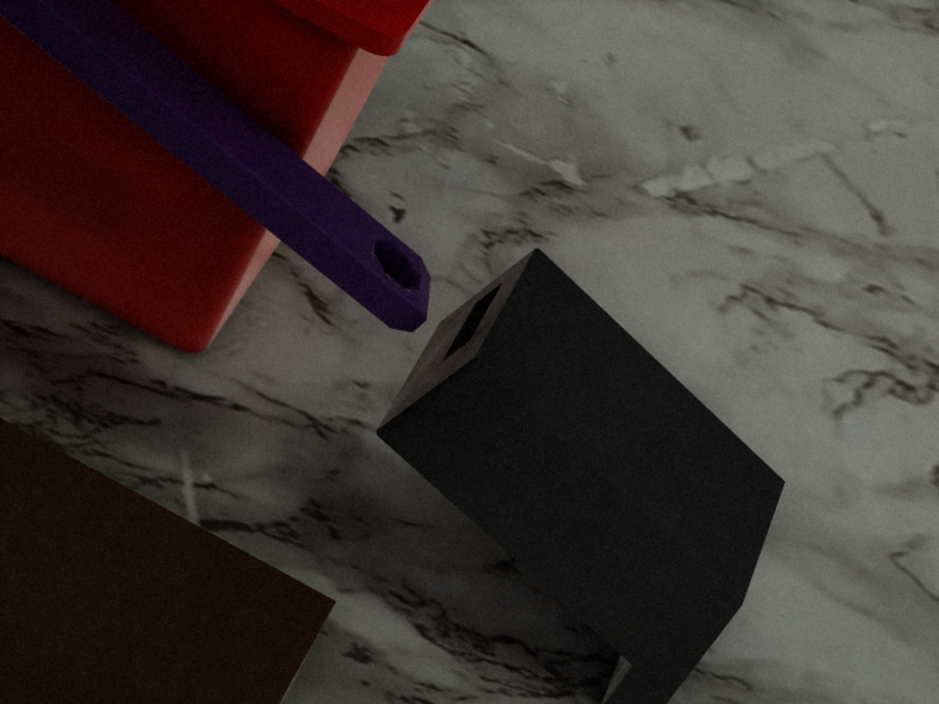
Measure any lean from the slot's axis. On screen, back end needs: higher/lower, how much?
Higher, 3°
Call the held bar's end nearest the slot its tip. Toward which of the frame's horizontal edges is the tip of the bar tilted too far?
Toward the top edge
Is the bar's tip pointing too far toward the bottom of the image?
No
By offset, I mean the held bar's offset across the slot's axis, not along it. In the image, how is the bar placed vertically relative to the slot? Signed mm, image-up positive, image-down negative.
-3.6 mm
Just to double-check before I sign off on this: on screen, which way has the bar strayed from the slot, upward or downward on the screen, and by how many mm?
Downward, 3.6 mm
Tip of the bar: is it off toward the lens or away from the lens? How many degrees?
Away from the lens, 9°
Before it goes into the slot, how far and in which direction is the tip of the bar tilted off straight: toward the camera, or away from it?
9° away from the camera
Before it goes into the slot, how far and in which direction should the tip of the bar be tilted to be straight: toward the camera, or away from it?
9° toward the camera
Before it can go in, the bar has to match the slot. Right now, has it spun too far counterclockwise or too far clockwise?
counterclockwise
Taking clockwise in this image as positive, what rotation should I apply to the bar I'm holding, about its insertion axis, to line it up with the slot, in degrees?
+15°
